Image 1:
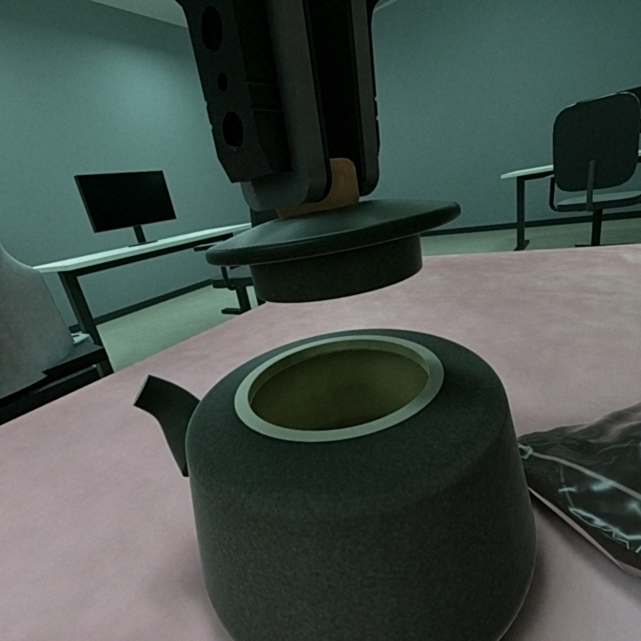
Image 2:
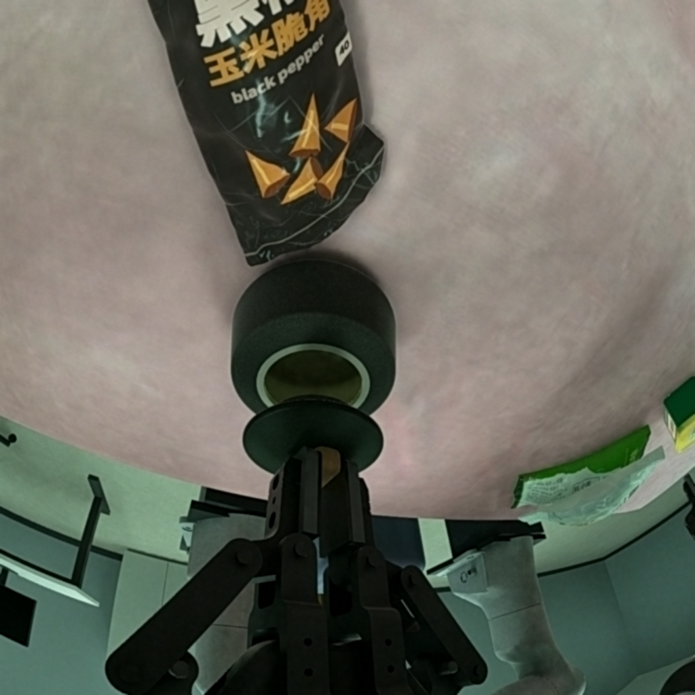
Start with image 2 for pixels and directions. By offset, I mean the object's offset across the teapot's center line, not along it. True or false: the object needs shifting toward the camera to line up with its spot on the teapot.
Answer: False
